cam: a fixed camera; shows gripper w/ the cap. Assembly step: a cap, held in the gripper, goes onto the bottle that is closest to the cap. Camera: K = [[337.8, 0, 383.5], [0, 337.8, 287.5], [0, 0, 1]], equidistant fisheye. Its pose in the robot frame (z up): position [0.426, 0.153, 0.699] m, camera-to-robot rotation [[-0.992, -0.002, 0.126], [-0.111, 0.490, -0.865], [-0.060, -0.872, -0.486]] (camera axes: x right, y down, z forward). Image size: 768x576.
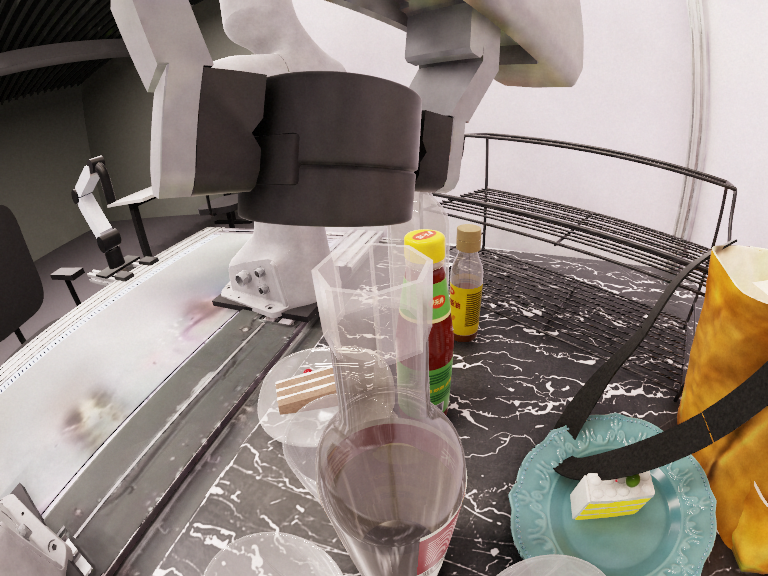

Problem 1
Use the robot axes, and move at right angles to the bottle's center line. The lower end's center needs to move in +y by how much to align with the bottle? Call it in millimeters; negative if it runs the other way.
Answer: -12.0
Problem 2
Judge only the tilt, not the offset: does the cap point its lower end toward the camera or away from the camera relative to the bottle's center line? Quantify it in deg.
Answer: toward, 9.1°
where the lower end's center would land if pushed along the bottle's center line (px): [335, 289]
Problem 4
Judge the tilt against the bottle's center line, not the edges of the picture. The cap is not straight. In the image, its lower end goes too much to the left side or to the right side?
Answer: left
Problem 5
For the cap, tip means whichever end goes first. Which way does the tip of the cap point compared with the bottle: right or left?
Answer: Left
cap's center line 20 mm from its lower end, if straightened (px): [313, 109]
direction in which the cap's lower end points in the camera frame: [-0.07, 0.94, 0.33]
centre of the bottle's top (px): [372, 265]
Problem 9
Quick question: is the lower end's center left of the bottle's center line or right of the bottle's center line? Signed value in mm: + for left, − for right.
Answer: 8.8
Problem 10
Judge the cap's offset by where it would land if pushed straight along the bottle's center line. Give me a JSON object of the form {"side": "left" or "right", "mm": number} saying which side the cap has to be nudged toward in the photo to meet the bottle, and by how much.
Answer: {"side": "right", "mm": 8.8}
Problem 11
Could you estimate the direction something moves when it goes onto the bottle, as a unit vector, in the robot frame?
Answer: [0.00, 0.00, -1.00]
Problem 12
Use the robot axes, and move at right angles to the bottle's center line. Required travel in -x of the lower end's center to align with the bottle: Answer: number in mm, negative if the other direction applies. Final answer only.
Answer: 6.1
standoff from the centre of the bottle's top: 16.7 mm
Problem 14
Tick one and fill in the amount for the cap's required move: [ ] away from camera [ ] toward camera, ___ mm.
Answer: Away from camera, 10.2 mm
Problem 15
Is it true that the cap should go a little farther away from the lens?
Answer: Yes
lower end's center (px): [325, 213]
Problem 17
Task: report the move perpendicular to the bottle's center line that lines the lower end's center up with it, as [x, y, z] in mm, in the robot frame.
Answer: [-6.1, -12.0, 0.0]
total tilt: 12.5°
